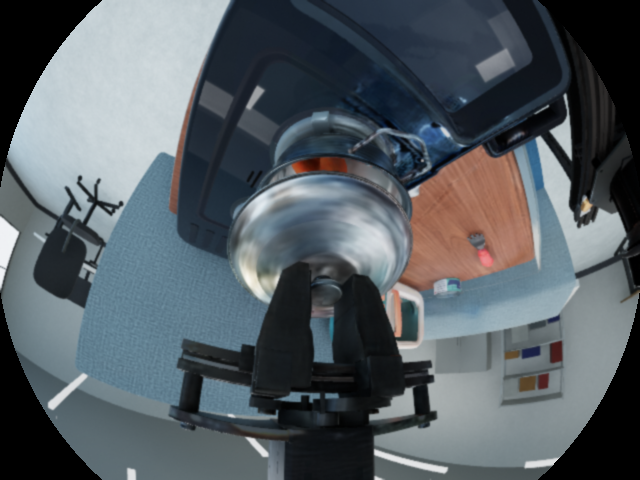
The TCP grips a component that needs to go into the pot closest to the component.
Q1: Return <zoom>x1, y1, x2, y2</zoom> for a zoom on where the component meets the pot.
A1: <zoom>140, 0, 530, 390</zoom>
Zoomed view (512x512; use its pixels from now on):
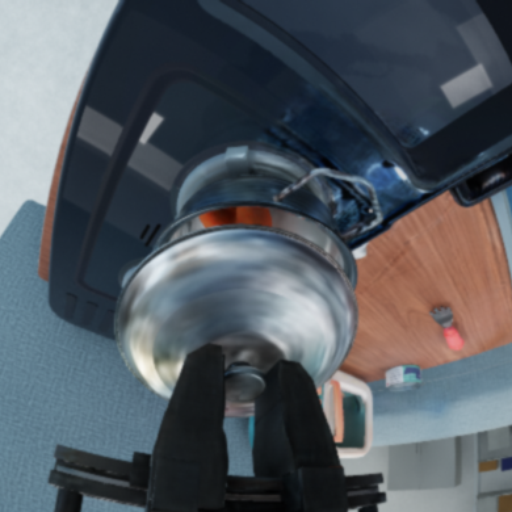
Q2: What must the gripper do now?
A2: Swing the component's rear end 8° left and 25° farther from the camera, pivoting on its leading end. Move the component 3.1 mm right and 13.5 mm farther from the camera. Then push it straight in.
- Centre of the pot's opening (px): [252, 284]
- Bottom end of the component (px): [238, 341]
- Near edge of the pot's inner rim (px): [262, 207]
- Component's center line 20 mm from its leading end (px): [241, 381]
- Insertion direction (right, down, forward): [0.12, -0.87, 0.47]
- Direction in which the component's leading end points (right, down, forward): [-0.05, -0.60, 0.80]
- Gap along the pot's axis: 36.6 mm
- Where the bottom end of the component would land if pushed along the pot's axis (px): [247, 266]
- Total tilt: 26°
